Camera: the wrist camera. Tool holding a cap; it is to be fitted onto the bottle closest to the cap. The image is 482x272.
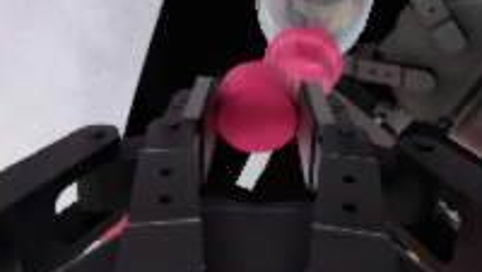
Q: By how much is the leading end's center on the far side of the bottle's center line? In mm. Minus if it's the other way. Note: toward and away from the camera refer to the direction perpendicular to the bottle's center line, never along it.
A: 5
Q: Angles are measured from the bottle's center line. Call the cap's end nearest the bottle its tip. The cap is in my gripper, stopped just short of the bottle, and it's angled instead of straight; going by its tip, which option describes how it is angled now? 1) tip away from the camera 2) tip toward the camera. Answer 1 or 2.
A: 1
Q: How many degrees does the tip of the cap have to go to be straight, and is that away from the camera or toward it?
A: 7°, toward the camera
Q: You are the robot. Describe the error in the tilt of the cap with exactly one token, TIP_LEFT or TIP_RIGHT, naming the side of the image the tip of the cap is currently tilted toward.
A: TIP_LEFT
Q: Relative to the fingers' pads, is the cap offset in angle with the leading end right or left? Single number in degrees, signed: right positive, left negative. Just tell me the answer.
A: 0
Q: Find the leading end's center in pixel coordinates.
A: (258, 97)
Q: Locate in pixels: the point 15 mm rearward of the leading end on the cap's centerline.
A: (257, 119)
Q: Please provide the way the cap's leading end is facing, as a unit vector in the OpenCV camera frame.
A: [0.04, -0.43, 0.90]
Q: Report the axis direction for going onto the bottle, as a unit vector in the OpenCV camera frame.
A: [0.18, -0.51, 0.84]
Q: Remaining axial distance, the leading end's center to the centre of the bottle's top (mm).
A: 7 mm
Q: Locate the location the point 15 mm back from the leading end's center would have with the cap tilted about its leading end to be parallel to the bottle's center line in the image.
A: (251, 122)
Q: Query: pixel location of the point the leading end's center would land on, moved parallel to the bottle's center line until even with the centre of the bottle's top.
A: (260, 88)
